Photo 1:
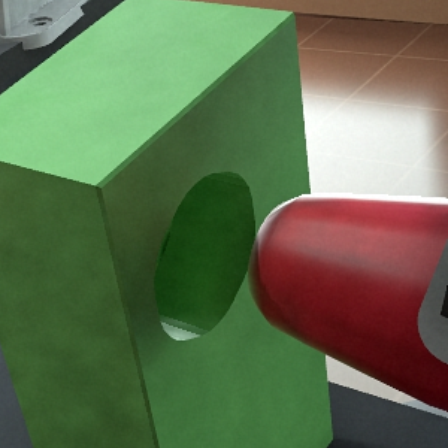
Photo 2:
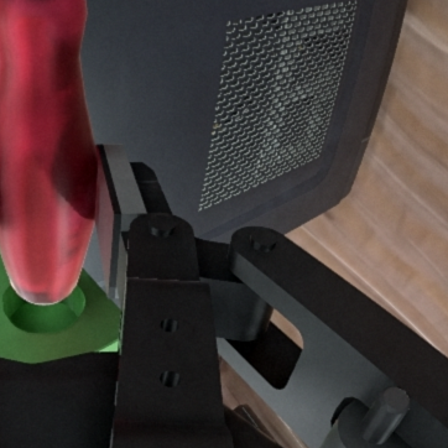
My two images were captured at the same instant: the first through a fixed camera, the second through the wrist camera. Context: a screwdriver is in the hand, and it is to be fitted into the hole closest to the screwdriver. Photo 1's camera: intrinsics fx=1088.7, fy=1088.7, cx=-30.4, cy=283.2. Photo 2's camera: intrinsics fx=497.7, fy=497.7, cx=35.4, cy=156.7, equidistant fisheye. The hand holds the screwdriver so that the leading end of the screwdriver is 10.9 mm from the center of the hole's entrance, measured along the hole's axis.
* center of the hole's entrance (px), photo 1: (207,256)
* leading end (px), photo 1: (269,254)
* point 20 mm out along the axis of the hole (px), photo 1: (321,290)
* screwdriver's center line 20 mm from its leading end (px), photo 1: (396,286)
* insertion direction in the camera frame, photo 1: [-0.70, -0.26, 0.66]
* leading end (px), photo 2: (44,287)
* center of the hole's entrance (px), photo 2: (43,300)
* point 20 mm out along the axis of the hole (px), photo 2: (42,260)
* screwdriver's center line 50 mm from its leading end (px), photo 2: (41,159)
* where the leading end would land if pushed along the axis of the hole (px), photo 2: (44,308)
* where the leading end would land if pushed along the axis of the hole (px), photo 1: (208,237)
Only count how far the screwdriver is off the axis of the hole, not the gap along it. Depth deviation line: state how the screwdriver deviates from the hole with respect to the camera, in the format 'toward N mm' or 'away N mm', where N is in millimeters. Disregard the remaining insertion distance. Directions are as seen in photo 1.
toward 1 mm
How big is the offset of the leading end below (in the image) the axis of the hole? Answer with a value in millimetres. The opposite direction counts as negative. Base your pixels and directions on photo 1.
-3
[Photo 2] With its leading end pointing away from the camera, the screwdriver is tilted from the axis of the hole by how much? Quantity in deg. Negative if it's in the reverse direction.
+1
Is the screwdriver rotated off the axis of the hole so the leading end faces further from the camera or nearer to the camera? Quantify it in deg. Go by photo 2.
further, 1°
